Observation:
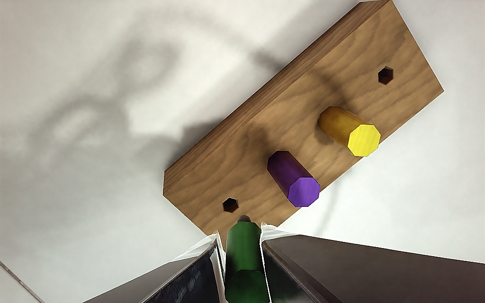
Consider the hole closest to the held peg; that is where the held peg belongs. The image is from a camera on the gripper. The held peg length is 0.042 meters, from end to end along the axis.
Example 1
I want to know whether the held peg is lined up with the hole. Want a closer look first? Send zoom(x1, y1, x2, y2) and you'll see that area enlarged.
zoom(130, 123, 310, 303)
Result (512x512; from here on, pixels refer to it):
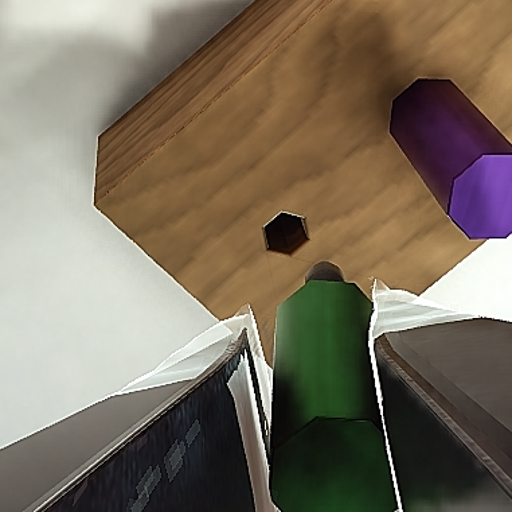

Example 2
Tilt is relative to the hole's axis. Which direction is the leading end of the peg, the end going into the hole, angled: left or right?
right

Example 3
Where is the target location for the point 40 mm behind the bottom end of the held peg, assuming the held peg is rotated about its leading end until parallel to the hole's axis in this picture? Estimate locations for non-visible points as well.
(406, 503)

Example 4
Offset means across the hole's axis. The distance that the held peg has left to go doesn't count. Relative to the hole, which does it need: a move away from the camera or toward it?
away

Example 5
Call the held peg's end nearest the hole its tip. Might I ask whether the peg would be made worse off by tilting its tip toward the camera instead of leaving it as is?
No

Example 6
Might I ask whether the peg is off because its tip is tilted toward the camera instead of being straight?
No

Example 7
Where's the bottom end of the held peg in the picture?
(323, 266)

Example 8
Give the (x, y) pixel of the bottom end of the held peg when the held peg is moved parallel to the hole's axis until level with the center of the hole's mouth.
(297, 189)

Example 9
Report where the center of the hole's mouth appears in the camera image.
(286, 234)
